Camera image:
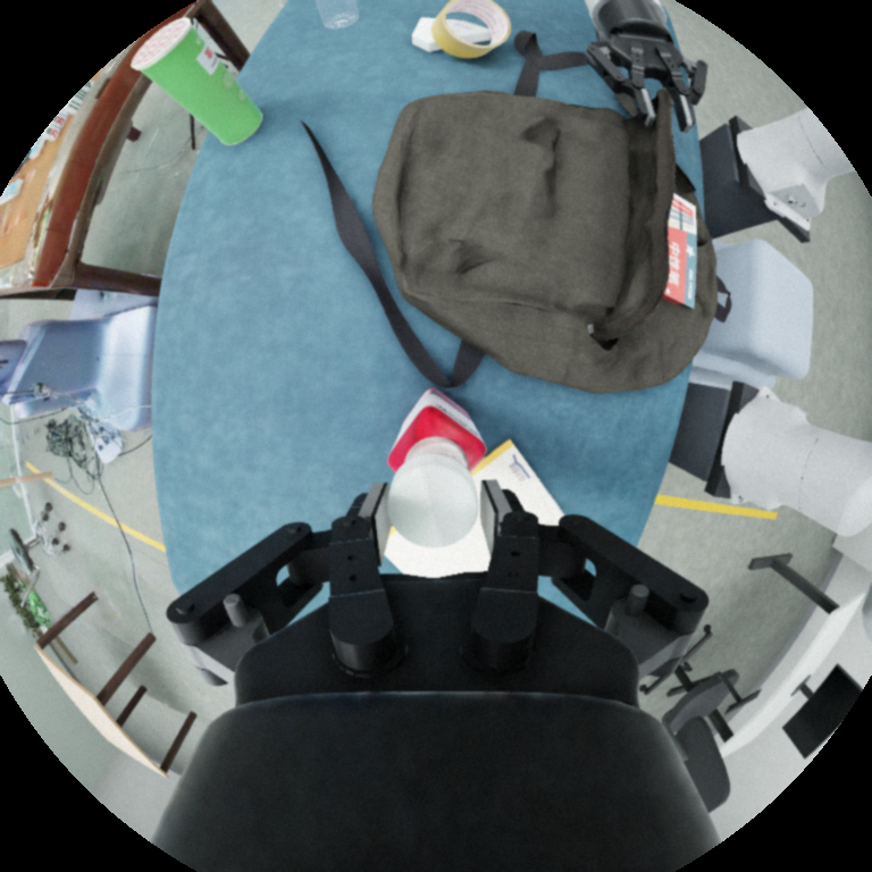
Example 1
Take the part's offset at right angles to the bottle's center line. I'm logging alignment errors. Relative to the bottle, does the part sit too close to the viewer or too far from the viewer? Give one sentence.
It sits too close to the viewer.
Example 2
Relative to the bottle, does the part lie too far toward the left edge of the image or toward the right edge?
It lies too far toward the left edge.
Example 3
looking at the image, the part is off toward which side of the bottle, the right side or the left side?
the left side
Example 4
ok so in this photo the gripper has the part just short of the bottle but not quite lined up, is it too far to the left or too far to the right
too far to the left
